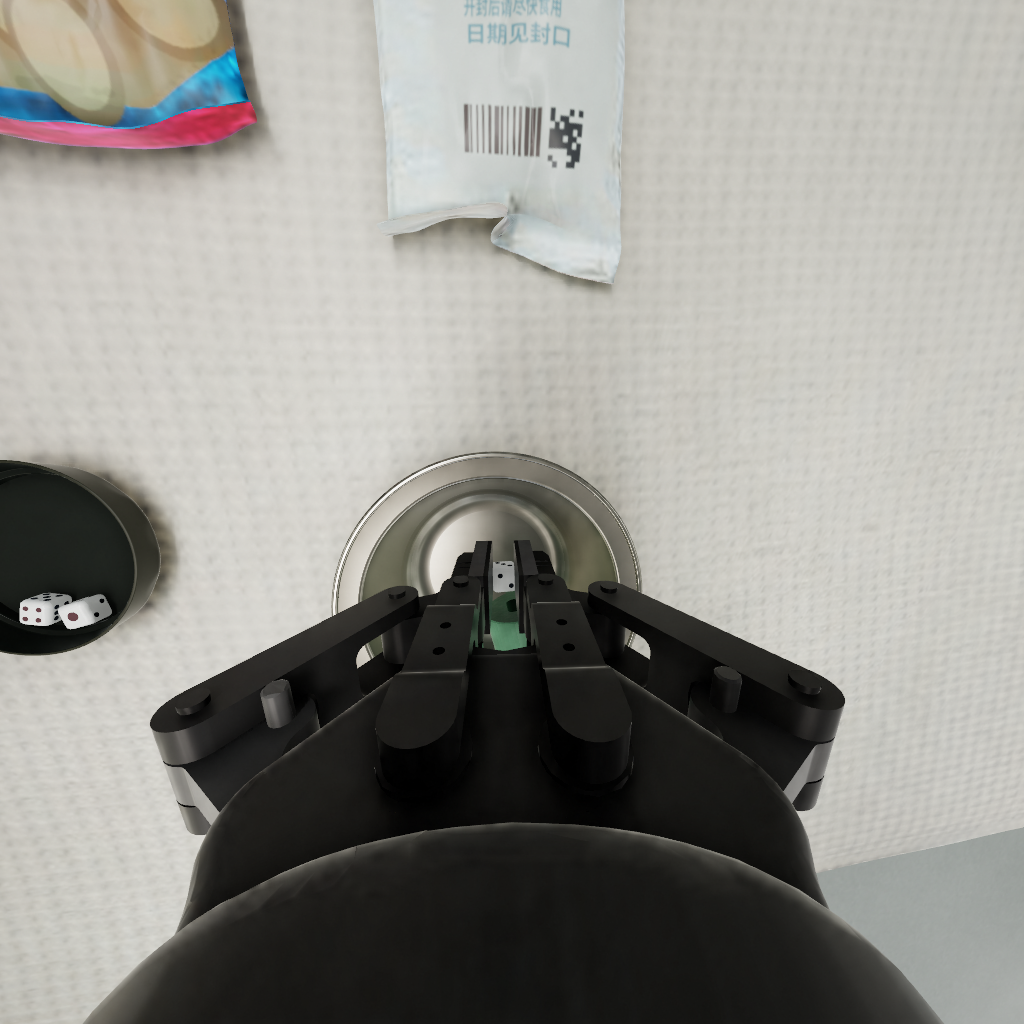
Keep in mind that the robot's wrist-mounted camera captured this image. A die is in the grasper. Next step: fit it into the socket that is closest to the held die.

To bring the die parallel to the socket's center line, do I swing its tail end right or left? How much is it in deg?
left, 12.9 deg

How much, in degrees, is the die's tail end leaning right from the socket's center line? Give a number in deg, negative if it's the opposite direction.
+12.9

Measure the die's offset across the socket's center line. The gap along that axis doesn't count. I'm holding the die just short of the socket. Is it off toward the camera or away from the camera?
It's off away from the camera.

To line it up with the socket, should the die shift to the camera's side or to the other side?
the camera's side

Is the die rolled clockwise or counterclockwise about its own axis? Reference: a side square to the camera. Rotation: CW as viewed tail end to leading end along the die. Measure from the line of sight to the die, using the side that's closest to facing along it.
counterclockwise

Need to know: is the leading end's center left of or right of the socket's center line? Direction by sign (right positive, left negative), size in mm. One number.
-5.4

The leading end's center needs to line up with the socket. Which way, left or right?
right

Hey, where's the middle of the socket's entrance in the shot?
(520, 603)

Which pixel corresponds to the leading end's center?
(504, 588)

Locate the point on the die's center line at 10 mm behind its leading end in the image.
(503, 566)

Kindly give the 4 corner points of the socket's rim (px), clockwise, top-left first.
(505, 601), (531, 593), (536, 605), (508, 613)

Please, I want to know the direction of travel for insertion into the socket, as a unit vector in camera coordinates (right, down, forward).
[0.24, 0.95, 0.19]

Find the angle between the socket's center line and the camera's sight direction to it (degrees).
65.2 deg

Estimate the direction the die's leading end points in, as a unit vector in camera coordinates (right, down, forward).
[0.02, 0.98, 0.18]

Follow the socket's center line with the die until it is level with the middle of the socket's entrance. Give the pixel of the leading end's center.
(508, 604)

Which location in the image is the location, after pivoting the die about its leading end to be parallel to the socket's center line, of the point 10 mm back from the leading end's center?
(498, 567)
